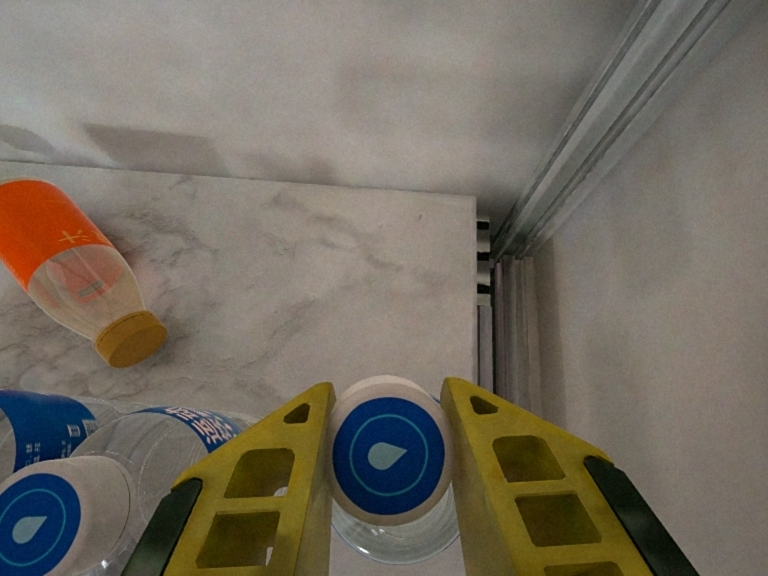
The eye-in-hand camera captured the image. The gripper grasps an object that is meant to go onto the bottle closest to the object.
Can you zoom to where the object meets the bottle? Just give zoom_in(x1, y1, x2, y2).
zoom_in(230, 236, 570, 576)
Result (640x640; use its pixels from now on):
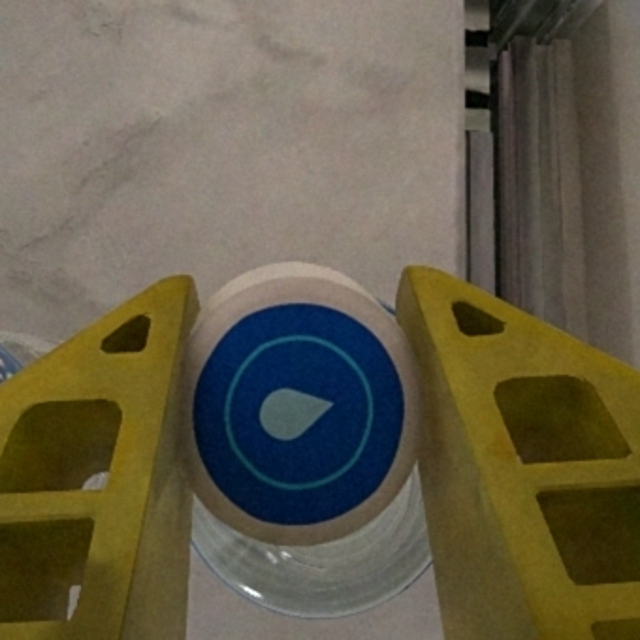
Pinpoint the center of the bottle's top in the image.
x=331, y=474
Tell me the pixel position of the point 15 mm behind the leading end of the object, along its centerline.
x=298, y=410
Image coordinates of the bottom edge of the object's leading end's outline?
x=291, y=499
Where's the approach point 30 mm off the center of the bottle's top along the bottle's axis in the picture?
x=349, y=518
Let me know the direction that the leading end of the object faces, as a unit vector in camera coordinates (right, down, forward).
[-0.05, 0.13, 0.99]
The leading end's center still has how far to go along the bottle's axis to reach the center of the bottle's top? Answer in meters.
Unclear when looking along the axis: roughly 0.0060 to 0.0190 m. A look from the side would help.
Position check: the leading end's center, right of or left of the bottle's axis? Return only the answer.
Left
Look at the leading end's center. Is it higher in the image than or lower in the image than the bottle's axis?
Higher
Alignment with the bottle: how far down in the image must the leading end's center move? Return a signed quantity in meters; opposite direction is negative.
0.0130
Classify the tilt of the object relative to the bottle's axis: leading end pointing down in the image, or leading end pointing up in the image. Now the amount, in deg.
Up, 12 deg
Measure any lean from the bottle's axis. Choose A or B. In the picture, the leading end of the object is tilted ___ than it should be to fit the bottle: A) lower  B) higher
B
